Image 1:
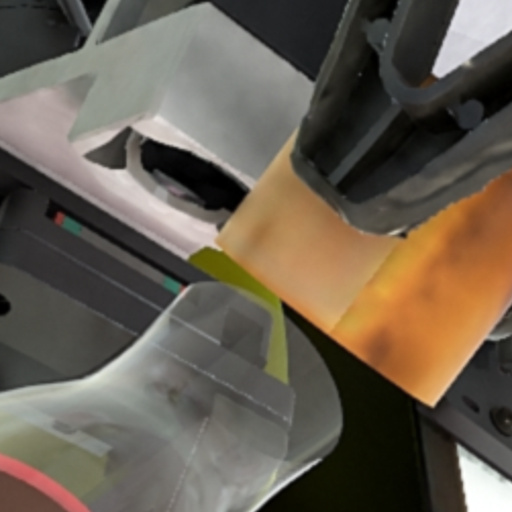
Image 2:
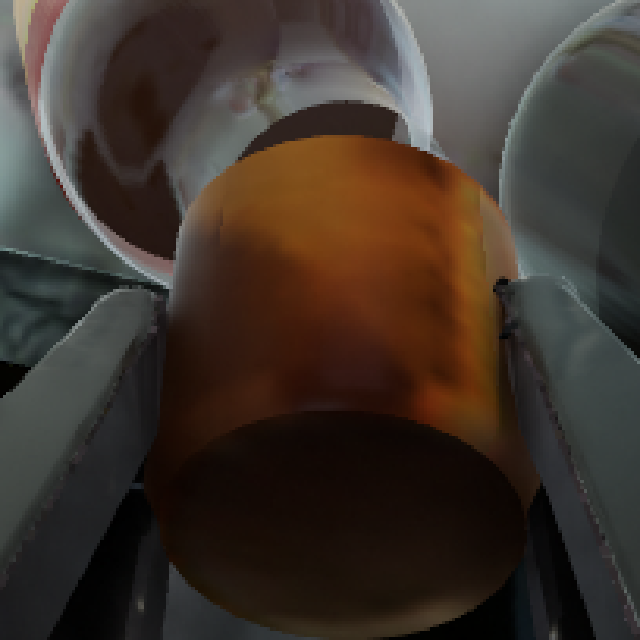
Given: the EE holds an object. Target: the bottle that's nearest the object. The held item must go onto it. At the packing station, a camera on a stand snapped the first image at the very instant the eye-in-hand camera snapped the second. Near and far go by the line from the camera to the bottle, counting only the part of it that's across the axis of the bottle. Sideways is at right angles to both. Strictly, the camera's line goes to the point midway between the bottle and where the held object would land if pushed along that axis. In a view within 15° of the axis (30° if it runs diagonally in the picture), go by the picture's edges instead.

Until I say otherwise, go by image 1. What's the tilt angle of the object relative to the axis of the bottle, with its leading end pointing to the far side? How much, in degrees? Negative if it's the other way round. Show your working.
If it were straight, the object would be seen about 60° from end-on
It's seen about 87° from end-on
Its back end leans 87 - 60 = 27° to the far side, so its leading end points to the near side
So: -27
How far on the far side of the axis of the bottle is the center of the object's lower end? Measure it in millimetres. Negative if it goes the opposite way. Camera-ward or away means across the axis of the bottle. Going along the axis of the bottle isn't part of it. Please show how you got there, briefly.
Image 1: leading end at [325, 324], bottle at [260, 370]
Image 2: leading end at [344, 265], bottle at [340, 227]
Let g be the gap along the axis, d the offset away from image 1's camera, and s the offset downward in image 1
s ≈ 1.0 mm
In image 1 it looks 9.3 mm out along the axis: 0.83 g + 0.56 d = 9.3
In image 2 it looks -2.0 mm across the axis (right is positive): -1.0 d - 0.01 s = -2.0
Solving: g = 9.9 mm, d = 2.0 mm
So: 2.0
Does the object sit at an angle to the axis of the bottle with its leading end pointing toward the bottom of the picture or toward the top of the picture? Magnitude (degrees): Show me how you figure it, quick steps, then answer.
Leading end at [325, 324]
10 mm back along its center line: [376, 256]
If it were straight, that would be at [382, 275]
The difference has a component of 17.9 px toward the top of the picture
At about 8.74 px/mm, that's 17.9 / 8.74 = 2.0 mm
Its back end leans asin(2.0 / 10) = 12° that way, so its leading end points toward the bottom of the picture
So: down, 12°
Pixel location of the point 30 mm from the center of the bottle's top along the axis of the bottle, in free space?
[433, 219]
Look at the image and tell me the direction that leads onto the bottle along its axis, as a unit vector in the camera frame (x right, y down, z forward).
[-0.71, 0.52, 0.47]
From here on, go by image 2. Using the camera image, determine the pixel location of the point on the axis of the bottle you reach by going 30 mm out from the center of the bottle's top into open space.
[432, 338]
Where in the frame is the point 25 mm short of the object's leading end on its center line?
[342, 492]
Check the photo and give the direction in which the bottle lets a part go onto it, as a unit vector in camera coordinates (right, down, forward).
[-0.20, -0.11, 0.97]
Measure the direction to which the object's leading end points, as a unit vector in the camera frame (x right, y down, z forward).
[0.05, -0.54, 0.84]
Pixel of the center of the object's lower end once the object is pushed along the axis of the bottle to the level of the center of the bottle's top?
[319, 233]
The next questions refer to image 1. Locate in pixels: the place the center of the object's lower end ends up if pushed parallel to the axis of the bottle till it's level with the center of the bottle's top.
[272, 370]
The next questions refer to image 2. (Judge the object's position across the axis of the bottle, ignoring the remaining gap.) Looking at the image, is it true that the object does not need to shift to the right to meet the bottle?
No
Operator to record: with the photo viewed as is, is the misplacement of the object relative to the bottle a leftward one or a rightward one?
Leftward
